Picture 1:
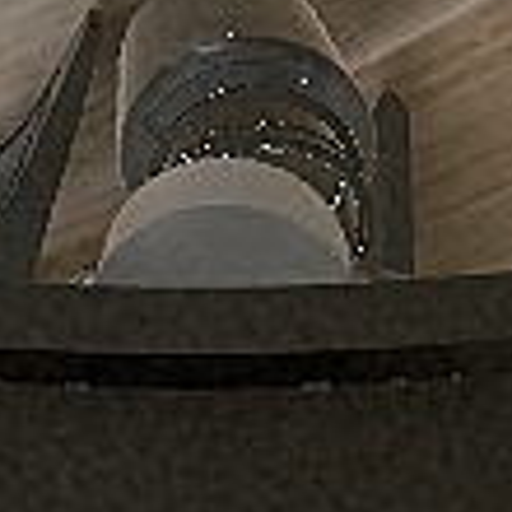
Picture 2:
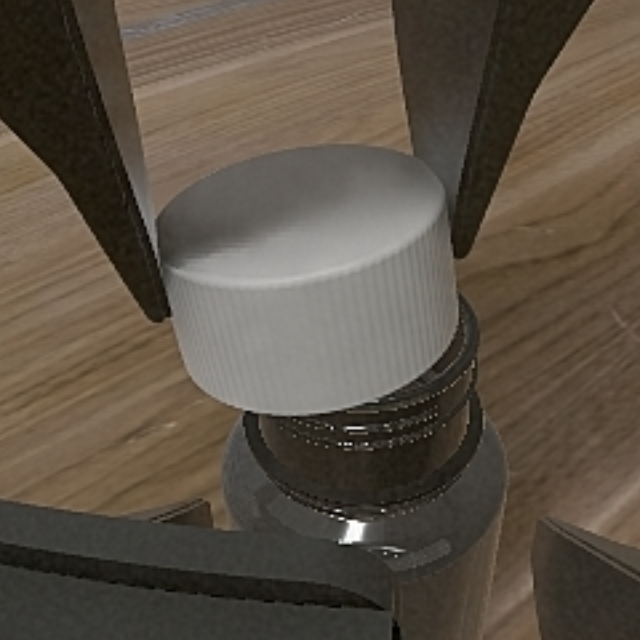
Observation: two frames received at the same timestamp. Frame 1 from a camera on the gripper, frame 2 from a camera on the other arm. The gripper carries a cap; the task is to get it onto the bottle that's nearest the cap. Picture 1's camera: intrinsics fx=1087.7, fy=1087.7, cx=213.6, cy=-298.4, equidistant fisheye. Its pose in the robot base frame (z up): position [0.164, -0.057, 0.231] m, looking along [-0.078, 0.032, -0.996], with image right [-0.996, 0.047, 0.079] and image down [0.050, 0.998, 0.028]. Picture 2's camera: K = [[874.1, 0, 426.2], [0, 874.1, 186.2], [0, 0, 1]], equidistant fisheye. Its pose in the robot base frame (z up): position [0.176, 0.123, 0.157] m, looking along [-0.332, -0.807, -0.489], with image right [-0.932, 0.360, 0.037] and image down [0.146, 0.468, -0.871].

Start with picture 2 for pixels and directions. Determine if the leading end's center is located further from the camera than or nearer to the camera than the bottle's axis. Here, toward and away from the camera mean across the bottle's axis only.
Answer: nearer

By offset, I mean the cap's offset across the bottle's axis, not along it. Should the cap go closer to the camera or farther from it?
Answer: Farther

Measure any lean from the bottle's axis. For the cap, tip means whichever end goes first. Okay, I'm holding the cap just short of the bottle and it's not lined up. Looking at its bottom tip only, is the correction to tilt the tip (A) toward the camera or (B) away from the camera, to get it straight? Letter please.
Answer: B

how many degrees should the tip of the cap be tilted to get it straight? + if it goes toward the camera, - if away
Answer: -4°

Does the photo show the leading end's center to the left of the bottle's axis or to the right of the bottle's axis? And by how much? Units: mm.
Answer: left, 6.0 mm

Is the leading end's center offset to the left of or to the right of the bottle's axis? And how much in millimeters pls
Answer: left, 6.0 mm

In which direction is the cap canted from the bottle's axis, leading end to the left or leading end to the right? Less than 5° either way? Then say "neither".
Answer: right

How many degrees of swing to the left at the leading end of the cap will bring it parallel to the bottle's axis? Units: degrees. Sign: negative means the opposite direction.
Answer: 8
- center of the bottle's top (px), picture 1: [269, 234]
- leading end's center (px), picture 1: [226, 267]
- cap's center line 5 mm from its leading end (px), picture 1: [225, 281]
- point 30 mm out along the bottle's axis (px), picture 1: [297, 342]
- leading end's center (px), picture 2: [319, 325]
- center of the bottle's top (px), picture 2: [362, 322]
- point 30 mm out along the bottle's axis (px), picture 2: [362, 129]
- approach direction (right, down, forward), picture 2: [-0.04, 0.87, 0.49]
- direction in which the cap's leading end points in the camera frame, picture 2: [0.10, 0.90, 0.43]
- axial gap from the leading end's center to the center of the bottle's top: 3.7 mm
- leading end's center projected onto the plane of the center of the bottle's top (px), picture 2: [320, 346]
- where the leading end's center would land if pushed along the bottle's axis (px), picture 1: [224, 256]

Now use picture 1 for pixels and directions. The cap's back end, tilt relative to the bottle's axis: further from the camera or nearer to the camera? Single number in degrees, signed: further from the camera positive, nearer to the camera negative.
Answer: -7

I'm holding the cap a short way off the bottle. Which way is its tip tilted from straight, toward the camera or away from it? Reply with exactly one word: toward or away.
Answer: away

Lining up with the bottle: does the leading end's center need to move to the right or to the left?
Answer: right

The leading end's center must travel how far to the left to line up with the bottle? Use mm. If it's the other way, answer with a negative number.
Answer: -7.5
